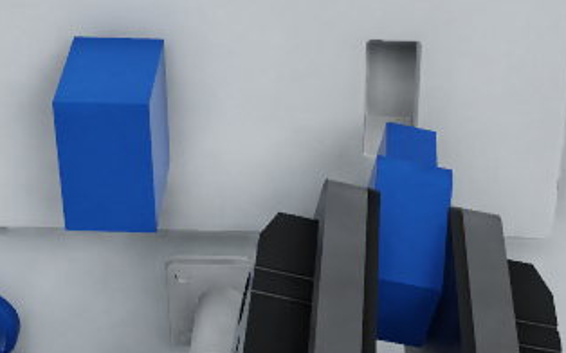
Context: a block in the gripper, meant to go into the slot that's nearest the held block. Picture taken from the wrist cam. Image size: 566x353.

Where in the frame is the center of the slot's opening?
(392, 100)

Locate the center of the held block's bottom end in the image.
(394, 180)

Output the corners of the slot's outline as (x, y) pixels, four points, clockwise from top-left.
(365, 42), (420, 42), (417, 155), (365, 155)

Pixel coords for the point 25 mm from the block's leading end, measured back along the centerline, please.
(395, 308)

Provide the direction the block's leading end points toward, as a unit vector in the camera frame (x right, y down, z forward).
[0.02, -0.54, 0.84]

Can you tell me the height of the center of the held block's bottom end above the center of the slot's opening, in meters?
0.0119 m

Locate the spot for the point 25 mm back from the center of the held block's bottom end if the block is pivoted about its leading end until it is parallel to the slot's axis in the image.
(397, 306)

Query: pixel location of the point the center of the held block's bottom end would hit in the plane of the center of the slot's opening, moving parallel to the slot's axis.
(393, 129)

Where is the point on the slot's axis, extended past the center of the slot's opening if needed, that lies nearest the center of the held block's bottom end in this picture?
(393, 150)

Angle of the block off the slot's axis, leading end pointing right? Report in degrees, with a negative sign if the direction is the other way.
1

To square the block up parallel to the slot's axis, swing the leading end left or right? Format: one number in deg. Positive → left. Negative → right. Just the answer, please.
1

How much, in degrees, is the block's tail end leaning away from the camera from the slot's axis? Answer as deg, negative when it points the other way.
1

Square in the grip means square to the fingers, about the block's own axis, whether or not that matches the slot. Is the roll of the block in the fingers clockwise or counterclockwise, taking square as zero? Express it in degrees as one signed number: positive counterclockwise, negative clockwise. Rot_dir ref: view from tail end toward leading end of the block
1

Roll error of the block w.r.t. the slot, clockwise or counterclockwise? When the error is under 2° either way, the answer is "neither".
Clockwise

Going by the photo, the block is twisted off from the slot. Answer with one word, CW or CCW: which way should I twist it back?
CCW

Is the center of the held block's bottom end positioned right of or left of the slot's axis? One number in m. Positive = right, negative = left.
0.0001

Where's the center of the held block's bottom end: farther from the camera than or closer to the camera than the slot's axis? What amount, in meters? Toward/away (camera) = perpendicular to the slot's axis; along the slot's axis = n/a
Farther, 0.0050 m

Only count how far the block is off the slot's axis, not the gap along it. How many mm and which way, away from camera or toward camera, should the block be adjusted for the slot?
5.0 mm toward the camera.
